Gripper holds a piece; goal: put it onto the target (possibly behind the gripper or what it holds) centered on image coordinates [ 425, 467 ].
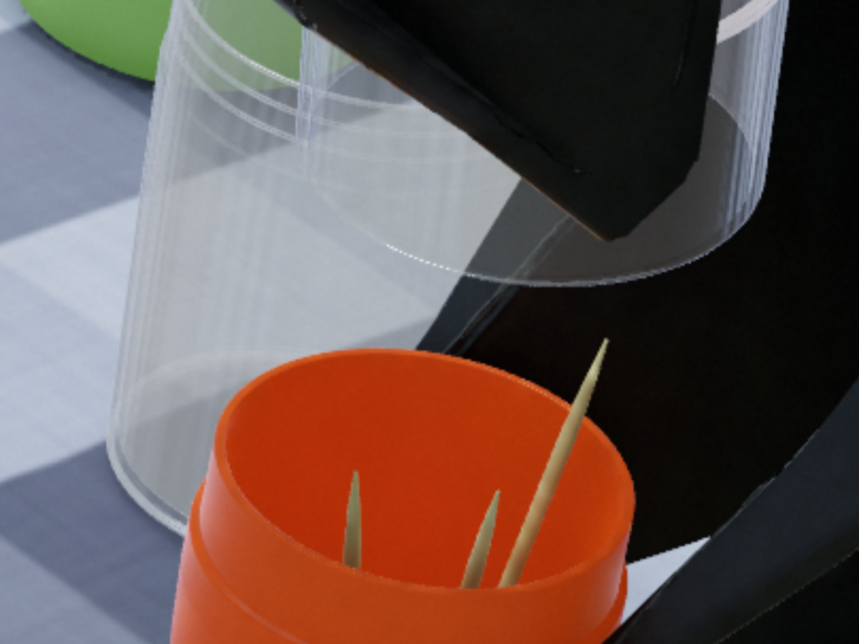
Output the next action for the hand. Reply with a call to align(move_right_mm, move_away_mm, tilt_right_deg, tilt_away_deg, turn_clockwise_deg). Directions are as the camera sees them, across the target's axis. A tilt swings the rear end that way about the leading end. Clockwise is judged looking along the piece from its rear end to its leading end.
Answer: align(-4.3, -2.8, 4, 2, 0)
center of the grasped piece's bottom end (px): [529, 155]
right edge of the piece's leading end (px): [764, 186]
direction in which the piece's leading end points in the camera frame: [-0.05, 0.83, 0.56]
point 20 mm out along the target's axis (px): [456, 308]
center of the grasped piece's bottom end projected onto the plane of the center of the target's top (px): [469, 460]
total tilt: 5 deg
